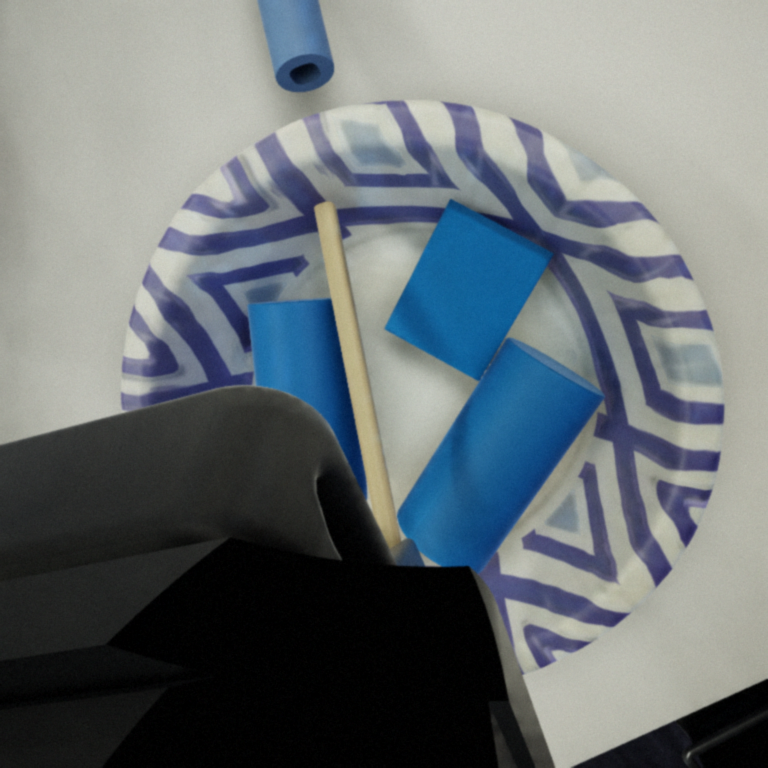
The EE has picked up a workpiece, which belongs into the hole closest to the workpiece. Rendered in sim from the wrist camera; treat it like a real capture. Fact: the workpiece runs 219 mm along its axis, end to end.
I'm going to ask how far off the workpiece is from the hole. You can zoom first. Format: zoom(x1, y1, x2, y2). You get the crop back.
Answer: zoom(130, 0, 500, 370)
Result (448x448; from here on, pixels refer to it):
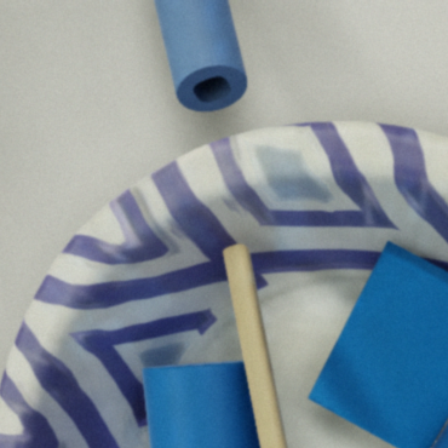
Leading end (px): (235, 250)
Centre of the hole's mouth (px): (212, 89)
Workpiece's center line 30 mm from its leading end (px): (261, 384)
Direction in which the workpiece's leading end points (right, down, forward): [-0.19, -0.97, 0.17]
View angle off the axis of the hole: 57 deg
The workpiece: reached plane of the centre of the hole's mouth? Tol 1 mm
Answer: No
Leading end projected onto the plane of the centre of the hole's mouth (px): (203, 112)
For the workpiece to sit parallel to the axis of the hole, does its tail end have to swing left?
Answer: No
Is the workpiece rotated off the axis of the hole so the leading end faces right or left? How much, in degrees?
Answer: Right, 2 deg
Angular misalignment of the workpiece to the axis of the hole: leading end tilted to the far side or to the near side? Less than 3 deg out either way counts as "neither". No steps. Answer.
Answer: Far side
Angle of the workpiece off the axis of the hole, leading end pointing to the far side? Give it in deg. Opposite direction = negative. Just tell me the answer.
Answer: +6
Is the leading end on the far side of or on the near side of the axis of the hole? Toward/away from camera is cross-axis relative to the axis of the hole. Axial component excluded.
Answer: Far side
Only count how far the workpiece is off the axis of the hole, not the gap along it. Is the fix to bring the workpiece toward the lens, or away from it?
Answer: Toward the lens, 6.9 mm.
